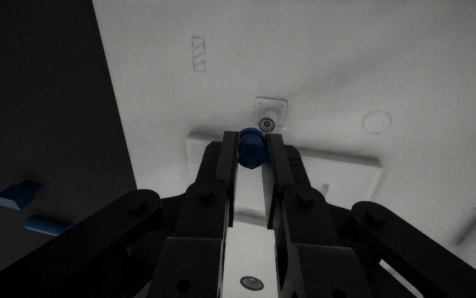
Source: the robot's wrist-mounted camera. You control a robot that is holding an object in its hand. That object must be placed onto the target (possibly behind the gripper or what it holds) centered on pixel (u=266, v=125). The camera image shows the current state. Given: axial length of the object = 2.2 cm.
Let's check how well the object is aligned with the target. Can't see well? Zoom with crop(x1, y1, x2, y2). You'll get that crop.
crop(180, 90, 280, 190)
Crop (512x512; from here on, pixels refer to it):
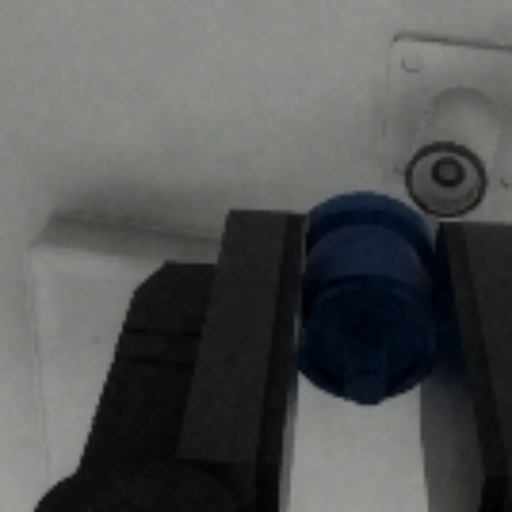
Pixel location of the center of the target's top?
(445, 182)
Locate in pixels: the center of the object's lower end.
(362, 256)
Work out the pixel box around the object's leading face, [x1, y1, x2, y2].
[288, 189, 436, 319]
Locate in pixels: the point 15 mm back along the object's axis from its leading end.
(363, 340)
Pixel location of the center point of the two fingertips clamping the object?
(366, 349)
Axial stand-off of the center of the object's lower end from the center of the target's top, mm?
10 mm
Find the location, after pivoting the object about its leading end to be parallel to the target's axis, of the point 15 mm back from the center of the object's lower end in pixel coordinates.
(331, 339)
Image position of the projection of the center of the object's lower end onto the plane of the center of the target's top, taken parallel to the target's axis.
(379, 210)
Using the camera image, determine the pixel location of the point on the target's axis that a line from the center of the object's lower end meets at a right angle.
(432, 227)
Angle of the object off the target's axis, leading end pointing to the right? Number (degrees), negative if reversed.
-10
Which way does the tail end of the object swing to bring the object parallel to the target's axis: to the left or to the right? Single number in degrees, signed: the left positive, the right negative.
10
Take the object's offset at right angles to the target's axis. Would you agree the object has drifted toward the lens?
No
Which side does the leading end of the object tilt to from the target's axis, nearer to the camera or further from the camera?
Further
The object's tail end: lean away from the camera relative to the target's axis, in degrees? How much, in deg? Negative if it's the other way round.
-3
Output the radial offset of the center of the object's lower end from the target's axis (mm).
8 mm
